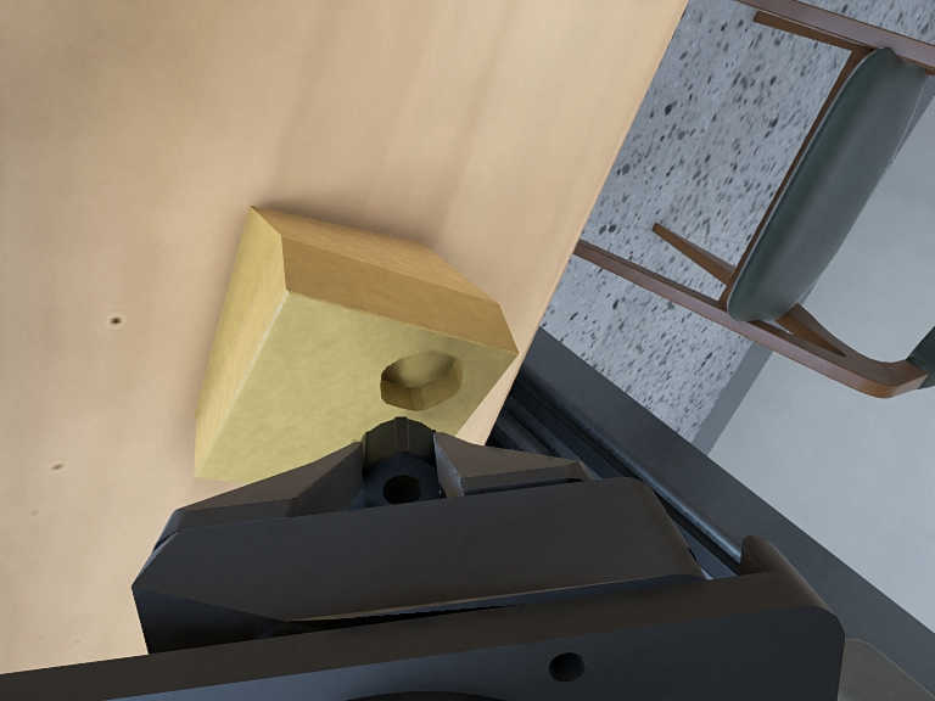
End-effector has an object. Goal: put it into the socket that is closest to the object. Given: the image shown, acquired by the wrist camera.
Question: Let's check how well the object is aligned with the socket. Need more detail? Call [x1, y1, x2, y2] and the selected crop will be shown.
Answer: [230, 310, 460, 540]
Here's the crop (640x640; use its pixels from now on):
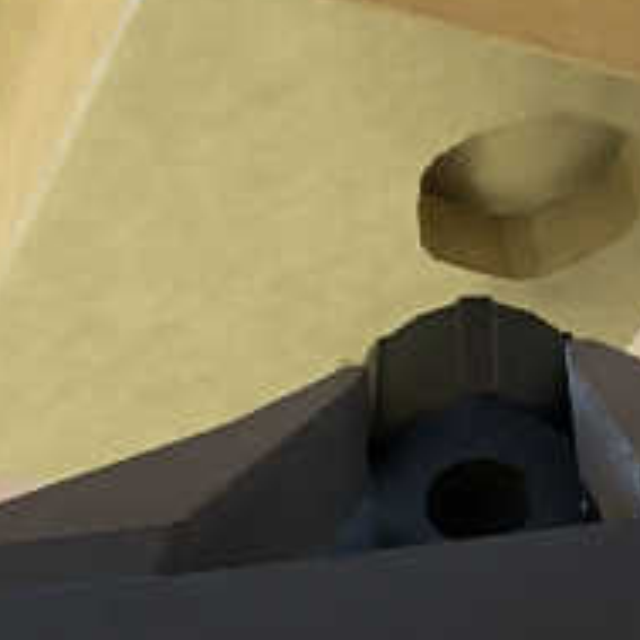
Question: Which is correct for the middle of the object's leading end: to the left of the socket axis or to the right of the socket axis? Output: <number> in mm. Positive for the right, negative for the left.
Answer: -9.5
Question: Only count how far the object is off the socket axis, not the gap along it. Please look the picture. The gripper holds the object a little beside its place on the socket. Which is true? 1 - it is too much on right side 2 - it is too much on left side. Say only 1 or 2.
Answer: 2
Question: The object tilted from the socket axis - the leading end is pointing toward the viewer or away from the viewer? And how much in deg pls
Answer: Away, 16°
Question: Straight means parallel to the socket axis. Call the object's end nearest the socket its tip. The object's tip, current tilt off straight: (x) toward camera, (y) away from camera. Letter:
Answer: y
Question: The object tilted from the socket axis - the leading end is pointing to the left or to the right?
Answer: Right
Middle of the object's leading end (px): [474, 386]
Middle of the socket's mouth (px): [533, 197]
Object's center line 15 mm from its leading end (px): [479, 495]
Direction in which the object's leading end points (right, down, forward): [-0.11, -0.49, 0.86]
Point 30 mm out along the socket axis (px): [598, 442]
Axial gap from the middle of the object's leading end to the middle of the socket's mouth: 20.2 mm
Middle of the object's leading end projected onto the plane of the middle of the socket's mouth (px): [440, 225]
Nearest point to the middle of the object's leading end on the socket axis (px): [575, 356]
